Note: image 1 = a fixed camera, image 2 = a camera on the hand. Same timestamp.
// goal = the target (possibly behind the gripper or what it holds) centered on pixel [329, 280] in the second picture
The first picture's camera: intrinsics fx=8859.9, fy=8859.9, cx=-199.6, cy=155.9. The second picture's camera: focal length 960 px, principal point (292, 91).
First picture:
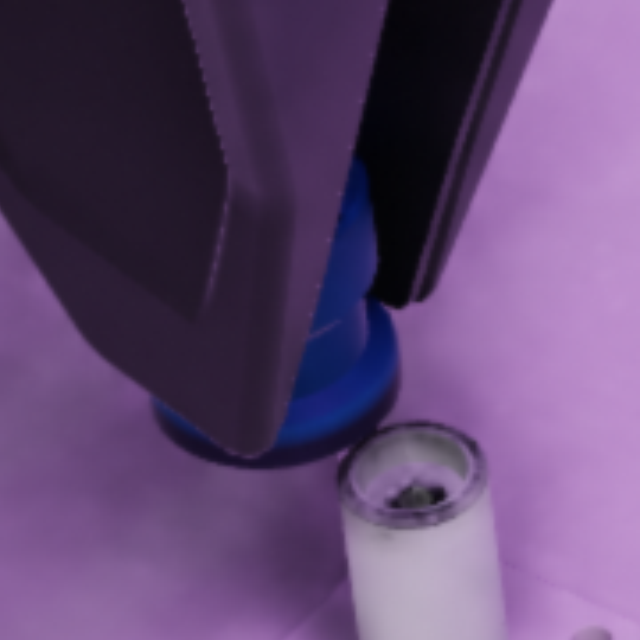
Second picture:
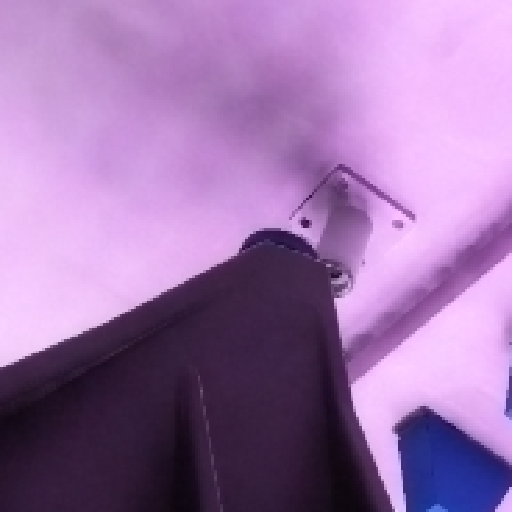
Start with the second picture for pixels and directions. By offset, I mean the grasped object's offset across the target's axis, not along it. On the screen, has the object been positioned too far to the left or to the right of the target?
It has been positioned too far to the left.
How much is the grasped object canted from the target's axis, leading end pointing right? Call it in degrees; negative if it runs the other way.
1
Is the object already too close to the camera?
Yes
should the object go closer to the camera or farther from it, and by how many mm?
farther from the camera, 1.9 mm
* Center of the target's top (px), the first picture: (411, 469)
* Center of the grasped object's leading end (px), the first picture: (276, 389)
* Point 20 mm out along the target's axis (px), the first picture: (376, 200)
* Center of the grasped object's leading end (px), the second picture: (281, 261)
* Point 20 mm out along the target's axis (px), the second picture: (296, 369)
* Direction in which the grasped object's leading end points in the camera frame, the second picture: [0.28, -0.49, 0.82]
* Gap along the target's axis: 2.2 mm
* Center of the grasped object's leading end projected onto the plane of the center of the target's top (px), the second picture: (285, 252)
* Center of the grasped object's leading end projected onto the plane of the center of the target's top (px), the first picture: (280, 419)
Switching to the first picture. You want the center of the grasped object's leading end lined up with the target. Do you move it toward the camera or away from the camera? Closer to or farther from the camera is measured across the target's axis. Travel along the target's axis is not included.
Toward
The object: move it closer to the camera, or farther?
Closer
